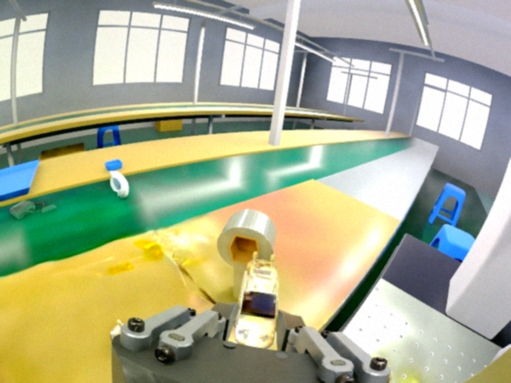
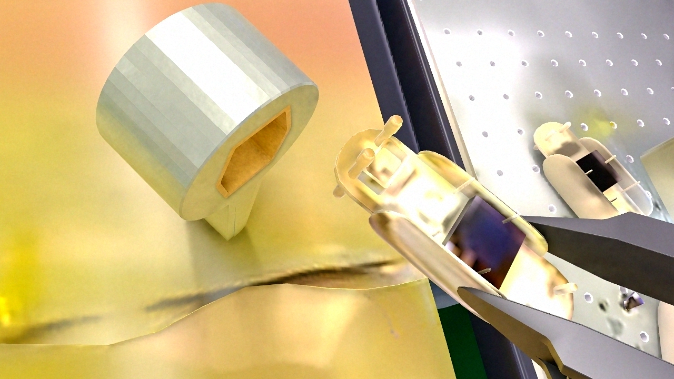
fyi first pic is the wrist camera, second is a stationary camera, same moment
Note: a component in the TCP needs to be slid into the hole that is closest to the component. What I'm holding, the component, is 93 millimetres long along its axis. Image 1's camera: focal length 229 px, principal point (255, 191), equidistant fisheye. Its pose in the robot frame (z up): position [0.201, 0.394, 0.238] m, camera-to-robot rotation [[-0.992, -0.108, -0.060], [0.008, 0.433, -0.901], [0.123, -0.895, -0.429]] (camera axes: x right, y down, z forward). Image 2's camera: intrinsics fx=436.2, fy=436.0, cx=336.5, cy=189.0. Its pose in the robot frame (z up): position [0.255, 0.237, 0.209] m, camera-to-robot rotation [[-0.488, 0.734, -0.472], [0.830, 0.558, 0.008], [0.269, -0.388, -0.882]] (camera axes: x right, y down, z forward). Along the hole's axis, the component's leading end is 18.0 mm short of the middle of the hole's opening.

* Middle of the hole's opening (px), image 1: (244, 250)
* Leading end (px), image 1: (262, 260)
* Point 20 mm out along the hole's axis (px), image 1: (239, 263)
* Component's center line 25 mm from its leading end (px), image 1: (260, 279)
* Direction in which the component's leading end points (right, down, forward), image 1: [0.09, -0.44, 0.89]
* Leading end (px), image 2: (344, 142)
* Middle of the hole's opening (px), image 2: (255, 155)
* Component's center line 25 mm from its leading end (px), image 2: (404, 190)
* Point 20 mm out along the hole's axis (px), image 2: (298, 197)
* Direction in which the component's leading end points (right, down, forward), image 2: [-0.77, -0.63, 0.02]
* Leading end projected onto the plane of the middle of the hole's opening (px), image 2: (305, 105)
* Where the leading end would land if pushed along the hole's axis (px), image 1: (265, 248)
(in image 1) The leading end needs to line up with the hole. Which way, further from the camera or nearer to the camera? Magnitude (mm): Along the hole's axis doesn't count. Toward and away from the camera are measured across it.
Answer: 11.1 mm further
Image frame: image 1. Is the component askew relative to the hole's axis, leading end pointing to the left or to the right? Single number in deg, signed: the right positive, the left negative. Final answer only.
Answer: -5.9
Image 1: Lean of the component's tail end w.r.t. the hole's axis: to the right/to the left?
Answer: Right
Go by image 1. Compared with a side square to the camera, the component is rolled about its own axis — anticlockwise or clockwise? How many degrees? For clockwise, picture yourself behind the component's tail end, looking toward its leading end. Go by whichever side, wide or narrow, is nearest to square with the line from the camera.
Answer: 4.0 degrees clockwise
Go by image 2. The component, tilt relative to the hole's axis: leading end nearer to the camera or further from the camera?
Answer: Nearer
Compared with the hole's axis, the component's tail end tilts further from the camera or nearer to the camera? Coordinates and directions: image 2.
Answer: Further
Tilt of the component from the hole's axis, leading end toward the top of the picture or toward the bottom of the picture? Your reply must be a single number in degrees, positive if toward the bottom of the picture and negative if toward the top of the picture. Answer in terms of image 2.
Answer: 4.6
